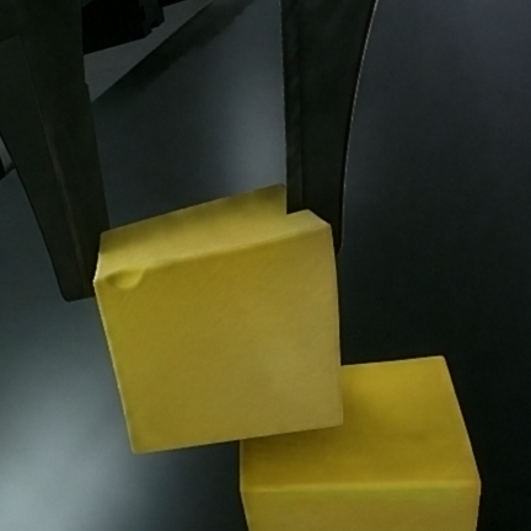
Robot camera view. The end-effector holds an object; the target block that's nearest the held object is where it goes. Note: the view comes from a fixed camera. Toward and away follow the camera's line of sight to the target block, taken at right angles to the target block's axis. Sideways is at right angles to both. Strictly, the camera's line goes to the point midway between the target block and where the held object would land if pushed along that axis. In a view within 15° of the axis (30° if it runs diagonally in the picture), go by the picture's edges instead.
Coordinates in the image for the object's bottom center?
x=218, y=398
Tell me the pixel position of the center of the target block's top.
x=343, y=419
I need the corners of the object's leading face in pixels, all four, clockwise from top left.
x=128, y=378, x=296, y=347, x=345, y=426, x=131, y=456
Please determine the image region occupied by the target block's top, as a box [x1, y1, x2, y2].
[237, 352, 483, 487]
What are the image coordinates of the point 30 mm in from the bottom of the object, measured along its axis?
x=197, y=251
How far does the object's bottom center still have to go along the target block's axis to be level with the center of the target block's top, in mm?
7.3 mm
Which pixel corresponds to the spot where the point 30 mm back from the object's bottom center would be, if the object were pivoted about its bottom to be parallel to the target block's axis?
x=196, y=266
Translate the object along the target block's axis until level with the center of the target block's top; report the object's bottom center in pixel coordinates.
x=223, y=425
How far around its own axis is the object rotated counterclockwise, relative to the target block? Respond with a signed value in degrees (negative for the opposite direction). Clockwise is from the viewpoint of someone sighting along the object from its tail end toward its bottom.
11
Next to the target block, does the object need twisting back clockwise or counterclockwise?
clockwise
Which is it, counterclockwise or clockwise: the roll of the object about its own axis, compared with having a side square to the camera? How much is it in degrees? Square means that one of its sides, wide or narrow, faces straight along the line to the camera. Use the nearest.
Counterclockwise, 3°
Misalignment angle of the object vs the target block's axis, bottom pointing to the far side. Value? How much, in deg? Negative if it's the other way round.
-12
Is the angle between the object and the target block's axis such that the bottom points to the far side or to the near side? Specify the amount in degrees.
Near side, 12°
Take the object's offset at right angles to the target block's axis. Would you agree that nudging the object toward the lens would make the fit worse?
No
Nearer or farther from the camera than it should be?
farther
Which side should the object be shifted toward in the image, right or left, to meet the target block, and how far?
Right, 20.2 mm
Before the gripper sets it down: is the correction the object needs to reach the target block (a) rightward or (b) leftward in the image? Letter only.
a
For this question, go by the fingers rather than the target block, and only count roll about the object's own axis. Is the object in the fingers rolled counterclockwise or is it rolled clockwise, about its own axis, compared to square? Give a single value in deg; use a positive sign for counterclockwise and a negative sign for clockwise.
10
